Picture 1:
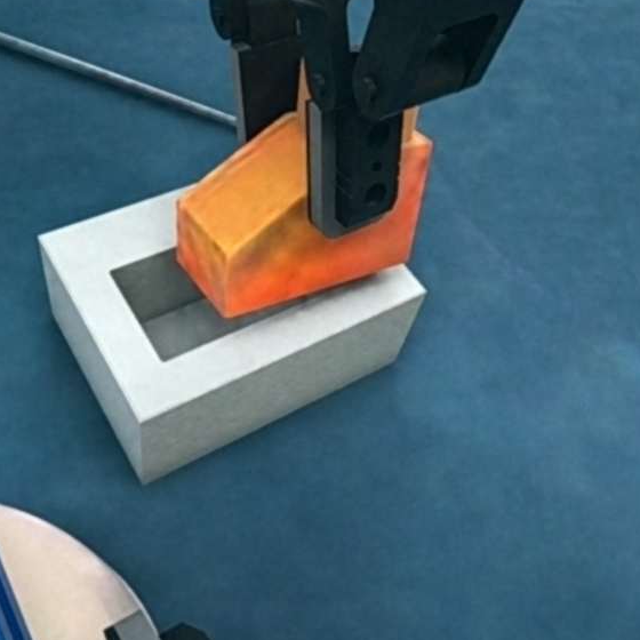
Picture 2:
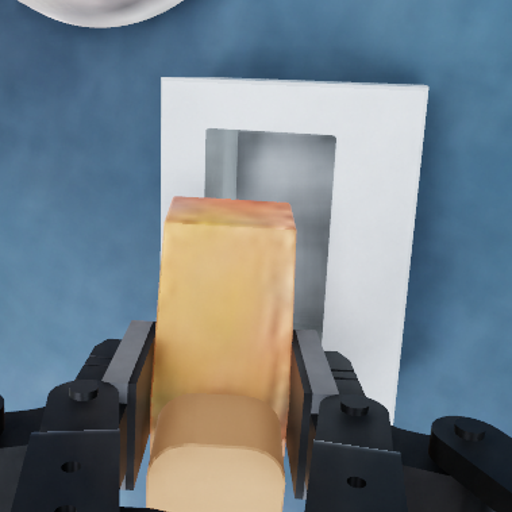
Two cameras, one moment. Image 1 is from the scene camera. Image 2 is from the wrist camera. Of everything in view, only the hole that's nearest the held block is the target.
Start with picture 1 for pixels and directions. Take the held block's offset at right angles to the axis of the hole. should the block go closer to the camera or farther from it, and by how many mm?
closer to the camera, 2.3 mm
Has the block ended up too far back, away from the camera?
Yes
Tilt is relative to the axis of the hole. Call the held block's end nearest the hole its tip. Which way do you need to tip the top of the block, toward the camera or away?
toward
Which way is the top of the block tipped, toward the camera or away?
away
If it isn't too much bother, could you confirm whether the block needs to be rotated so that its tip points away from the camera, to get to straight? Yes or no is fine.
Yes
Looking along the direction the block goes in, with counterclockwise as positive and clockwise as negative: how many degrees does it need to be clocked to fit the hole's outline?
2.3°
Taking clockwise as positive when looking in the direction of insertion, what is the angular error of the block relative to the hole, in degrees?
2.3°
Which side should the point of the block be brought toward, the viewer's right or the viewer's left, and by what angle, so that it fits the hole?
The viewer's left, 4.8°
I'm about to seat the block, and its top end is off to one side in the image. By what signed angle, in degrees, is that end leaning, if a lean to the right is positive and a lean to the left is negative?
-4.8°
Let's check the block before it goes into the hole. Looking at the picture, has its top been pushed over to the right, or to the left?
Left
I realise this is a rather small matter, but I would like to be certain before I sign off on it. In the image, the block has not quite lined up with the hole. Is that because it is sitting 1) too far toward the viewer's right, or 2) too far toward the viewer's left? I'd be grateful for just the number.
1
